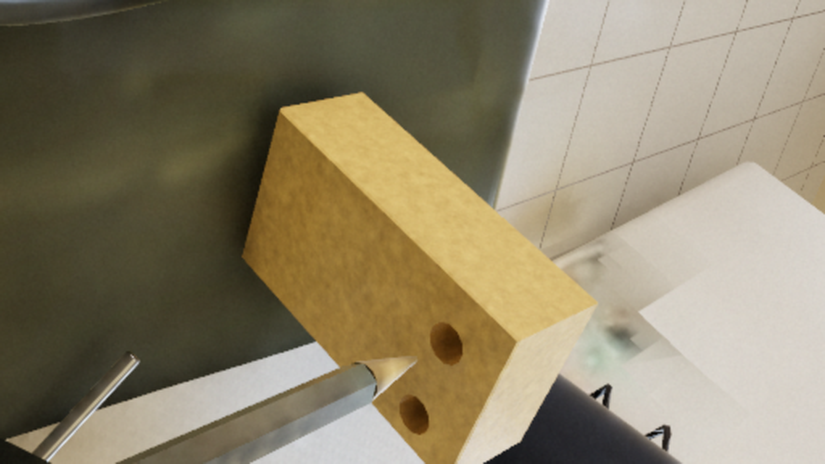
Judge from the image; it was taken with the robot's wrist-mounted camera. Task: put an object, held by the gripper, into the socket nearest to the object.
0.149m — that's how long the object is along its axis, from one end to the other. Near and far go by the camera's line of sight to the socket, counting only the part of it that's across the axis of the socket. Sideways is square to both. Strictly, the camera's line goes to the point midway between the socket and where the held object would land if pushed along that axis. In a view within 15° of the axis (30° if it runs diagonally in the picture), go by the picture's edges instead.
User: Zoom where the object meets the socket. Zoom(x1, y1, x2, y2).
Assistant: zoom(240, 164, 540, 464)
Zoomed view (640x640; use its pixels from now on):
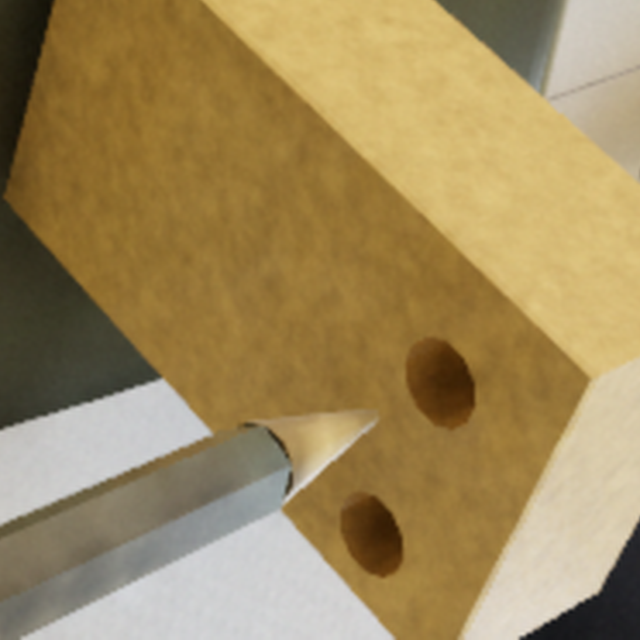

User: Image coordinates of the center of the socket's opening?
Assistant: (439, 383)

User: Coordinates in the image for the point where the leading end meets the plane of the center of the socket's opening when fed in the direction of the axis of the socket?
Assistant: (439, 385)

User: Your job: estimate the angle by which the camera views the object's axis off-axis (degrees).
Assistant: 36°

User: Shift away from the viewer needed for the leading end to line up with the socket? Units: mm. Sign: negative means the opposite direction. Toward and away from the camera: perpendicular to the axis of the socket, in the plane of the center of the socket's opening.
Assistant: 0

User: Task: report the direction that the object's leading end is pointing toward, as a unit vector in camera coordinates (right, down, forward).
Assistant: [0.54, -0.14, 0.83]

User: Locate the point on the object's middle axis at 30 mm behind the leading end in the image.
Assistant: (132, 526)

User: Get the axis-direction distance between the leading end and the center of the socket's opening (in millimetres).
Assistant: 7 mm

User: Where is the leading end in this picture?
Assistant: (374, 414)

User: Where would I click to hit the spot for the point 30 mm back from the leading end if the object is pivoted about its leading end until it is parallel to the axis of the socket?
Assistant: (66, 553)

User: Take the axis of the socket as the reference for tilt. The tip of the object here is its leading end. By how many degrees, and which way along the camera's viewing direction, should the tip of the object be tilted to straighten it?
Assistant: 15° toward the camera

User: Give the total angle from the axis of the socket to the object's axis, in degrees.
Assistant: 15°
